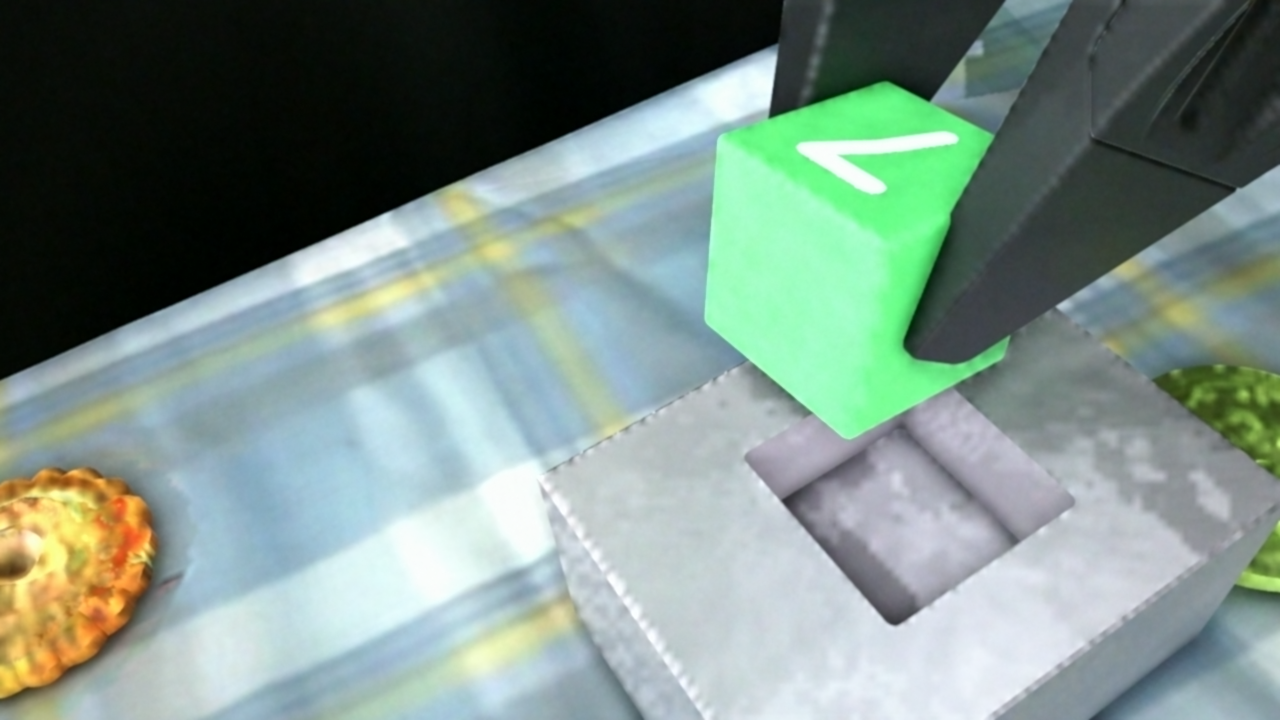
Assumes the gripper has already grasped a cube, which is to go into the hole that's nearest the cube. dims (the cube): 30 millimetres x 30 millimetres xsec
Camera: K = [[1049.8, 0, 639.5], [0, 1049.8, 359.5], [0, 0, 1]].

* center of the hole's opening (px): [904, 478]
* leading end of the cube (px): [850, 341]
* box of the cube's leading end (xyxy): [701, 258, 1005, 445]
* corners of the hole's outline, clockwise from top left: [740, 455], [914, 353], [1079, 502], [892, 629]
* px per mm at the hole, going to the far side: 6.1
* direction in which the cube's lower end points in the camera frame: [-0.02, 0.77, 0.64]
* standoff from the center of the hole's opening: 8 mm
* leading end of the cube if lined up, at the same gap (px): [911, 442]
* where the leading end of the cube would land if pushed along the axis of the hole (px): [847, 378]
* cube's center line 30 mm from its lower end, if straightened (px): [868, 175]
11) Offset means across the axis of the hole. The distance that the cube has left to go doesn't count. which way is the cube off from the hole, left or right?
left
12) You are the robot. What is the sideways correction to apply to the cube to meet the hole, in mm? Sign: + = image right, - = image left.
+10 mm
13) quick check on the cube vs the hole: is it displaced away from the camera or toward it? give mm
away from the camera, 16 mm
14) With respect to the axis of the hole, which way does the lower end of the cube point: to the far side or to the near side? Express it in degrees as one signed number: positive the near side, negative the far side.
11.3
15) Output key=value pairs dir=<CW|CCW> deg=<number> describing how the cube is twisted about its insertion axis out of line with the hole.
dir=CCW deg=3.1
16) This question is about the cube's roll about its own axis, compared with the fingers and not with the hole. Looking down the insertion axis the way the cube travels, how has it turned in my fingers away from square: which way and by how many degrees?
Counterclockwise, 10.5 degrees
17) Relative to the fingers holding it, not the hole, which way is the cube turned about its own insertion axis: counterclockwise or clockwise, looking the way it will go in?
Counterclockwise
